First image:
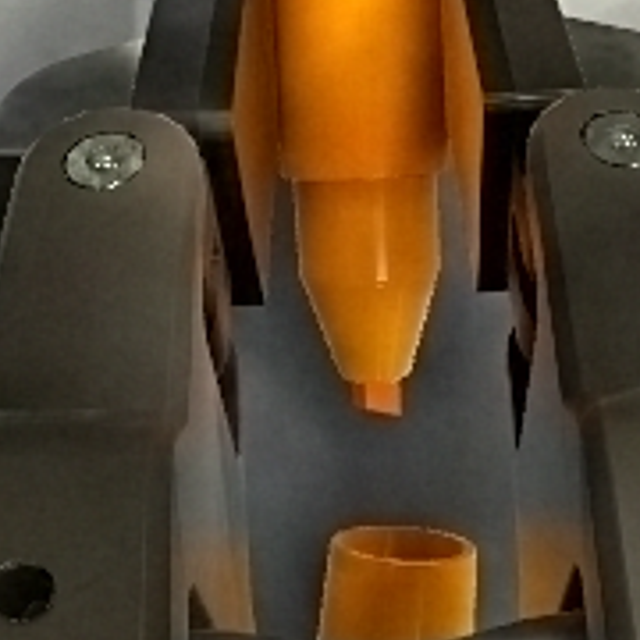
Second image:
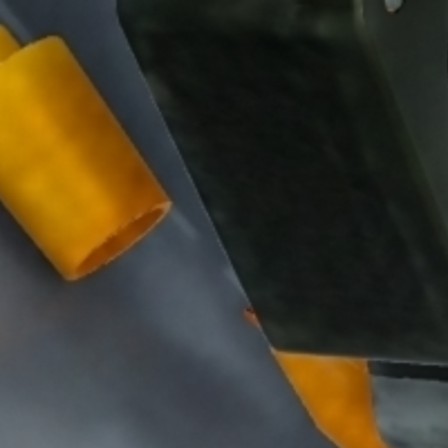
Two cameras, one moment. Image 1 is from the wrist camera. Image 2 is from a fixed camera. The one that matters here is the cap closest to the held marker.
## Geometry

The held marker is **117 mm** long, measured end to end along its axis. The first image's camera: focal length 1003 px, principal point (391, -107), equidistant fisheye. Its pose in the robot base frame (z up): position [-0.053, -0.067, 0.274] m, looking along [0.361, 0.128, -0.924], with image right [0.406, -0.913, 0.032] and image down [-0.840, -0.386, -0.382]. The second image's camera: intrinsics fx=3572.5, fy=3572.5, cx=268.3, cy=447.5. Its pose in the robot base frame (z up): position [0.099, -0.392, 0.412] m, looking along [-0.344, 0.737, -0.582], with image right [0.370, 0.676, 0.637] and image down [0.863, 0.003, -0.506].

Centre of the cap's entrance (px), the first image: (403, 543)
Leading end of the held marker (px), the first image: (382, 418)
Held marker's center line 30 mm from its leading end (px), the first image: (367, 133)
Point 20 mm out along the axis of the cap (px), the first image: (417, 374)
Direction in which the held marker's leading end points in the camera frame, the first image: [0.05, 0.98, -0.19]
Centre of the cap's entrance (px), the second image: (119, 241)
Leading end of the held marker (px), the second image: (253, 302)
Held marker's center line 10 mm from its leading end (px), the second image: (315, 356)
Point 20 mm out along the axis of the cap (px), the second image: (216, 372)
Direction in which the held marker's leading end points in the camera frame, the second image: [-0.75, -0.65, 0.09]
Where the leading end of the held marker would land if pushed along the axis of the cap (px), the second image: (175, 197)
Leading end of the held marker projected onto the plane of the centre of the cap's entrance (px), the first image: (370, 561)

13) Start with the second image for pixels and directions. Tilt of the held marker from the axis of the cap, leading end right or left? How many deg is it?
Left, 12 deg

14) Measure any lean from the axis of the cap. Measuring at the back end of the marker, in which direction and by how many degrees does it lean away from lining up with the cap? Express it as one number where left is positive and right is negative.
-12°

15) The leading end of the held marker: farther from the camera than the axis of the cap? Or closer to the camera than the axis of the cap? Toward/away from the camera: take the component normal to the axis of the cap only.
Closer

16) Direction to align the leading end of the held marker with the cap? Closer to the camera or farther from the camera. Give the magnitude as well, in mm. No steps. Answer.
Farther, 2 mm

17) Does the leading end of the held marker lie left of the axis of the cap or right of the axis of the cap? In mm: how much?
Right, 9 mm

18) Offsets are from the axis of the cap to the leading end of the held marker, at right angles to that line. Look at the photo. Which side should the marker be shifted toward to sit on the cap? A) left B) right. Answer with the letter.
A
